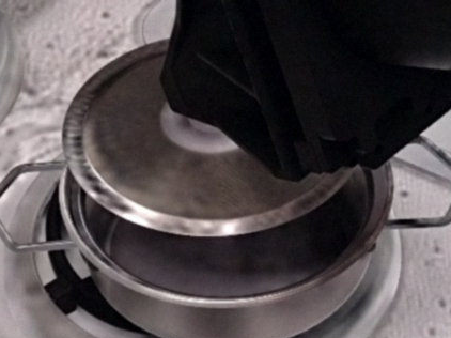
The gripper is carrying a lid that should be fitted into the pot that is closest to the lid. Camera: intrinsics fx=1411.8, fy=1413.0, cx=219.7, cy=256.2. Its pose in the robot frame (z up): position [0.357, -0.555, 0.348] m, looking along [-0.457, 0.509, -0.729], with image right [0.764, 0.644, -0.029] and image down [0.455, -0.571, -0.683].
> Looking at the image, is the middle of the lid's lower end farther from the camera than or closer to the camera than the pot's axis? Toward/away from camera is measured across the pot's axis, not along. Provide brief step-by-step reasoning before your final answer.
Bottom at (213, 128), pot at (225, 178)
Gap along the axis ≈ 2.4 mm
Pushed straight in, it lands at (213, 133)
Its miss has a component of 44.9 px farther from the camera
Scale that way ≈ 2.2 px/mm
Offset = 44.9 / 2.2 = 20.4 mm
So: Farther

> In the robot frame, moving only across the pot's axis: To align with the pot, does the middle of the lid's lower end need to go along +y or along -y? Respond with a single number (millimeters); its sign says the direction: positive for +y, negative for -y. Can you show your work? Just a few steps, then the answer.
Move right ≈ 3.2 mm, along [0.75, 0.67, 0.00]
Move farther from the camera ≈ -20.4 mm, along [-0.67, 0.75, 0.00]
y: 3.2 × 0.67 + -20.4 × 0.75 = -13.2 mm
So: -13.2

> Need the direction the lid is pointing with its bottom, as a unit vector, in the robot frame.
[-0.01, 0.00, -1.00]

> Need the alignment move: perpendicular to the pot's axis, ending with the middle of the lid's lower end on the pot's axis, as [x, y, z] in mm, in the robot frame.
[16.0, -13.1, 0.0]

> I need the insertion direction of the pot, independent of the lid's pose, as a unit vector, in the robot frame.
[0.00, 0.00, -1.00]
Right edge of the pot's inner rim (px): (386, 171)
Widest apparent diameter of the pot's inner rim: 321 px
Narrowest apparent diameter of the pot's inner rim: 222 px
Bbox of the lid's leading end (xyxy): [62, 34, 364, 236]
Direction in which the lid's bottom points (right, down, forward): [0.02, 0.68, 0.73]
